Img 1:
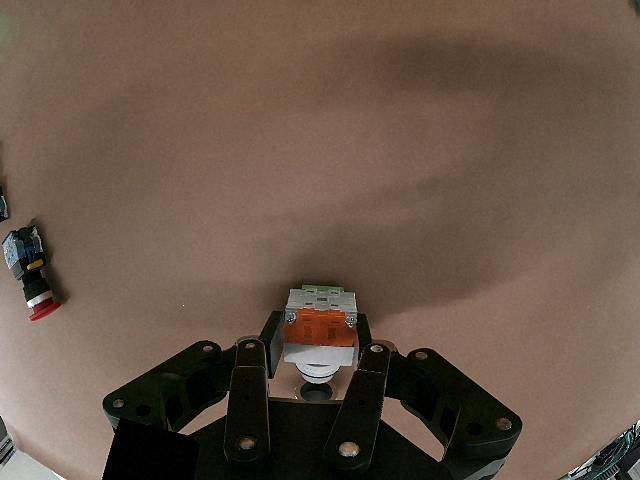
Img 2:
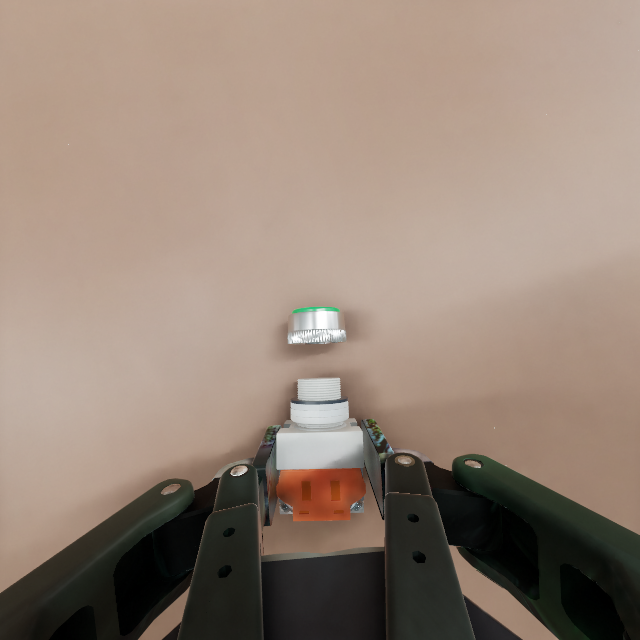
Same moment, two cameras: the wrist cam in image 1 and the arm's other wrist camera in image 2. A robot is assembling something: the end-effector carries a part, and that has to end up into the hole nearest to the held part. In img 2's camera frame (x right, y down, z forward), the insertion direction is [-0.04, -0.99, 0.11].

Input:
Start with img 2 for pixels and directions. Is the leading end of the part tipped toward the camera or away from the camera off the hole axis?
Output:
away
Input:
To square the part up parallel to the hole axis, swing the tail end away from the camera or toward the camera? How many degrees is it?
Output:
away, 4.3 degrees
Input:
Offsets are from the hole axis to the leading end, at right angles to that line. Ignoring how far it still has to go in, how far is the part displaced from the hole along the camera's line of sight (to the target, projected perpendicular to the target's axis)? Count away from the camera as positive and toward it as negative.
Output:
+2 mm
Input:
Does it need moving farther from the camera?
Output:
No.
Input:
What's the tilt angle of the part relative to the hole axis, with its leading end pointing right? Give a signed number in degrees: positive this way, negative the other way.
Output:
0.9
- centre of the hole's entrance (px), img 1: x=316, y=391
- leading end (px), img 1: x=317, y=371
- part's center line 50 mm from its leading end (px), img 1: x=321, y=307
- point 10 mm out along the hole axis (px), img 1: x=316, y=381
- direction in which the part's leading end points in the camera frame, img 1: [-0.05, 0.93, 0.36]
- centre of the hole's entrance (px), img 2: x=317, y=343
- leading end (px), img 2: x=318, y=378
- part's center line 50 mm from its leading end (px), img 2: x=321, y=491
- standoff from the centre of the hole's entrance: 17 mm
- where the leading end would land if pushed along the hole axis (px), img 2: x=317, y=343
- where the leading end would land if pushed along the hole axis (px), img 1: x=316, y=389
